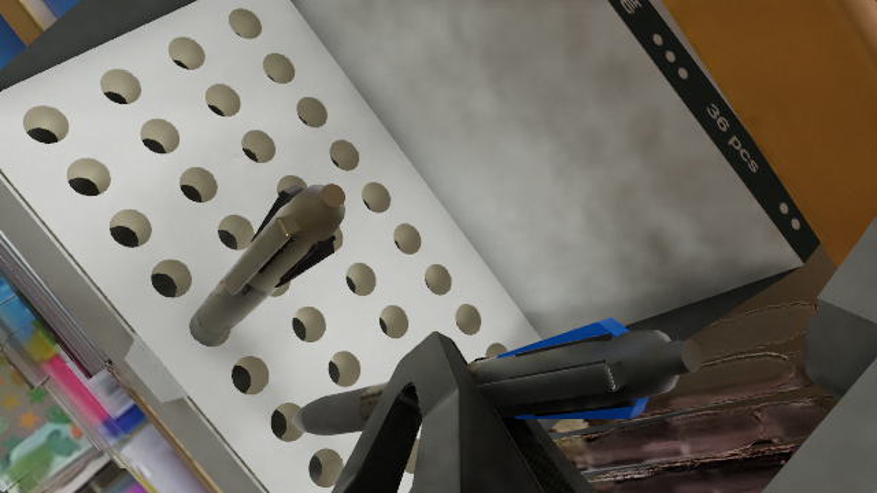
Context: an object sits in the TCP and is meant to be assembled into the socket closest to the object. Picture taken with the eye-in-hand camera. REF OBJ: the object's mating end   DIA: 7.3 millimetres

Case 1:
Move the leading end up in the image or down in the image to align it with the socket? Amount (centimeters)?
Up, 0.01 cm
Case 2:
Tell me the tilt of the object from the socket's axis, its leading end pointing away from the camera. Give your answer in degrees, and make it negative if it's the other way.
-1
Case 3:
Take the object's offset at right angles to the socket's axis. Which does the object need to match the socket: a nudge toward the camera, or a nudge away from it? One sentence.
It needs a nudge away from the camera.
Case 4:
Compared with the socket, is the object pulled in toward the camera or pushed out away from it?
Pulled in
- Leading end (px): (295, 421)
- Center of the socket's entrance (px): (289, 422)
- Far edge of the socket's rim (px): (307, 418)
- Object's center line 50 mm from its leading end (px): (378, 407)
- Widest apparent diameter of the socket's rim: 40 px
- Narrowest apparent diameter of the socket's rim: 36 px
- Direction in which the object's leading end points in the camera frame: [-0.56, 0.25, 0.79]
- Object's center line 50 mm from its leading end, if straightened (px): (374, 405)
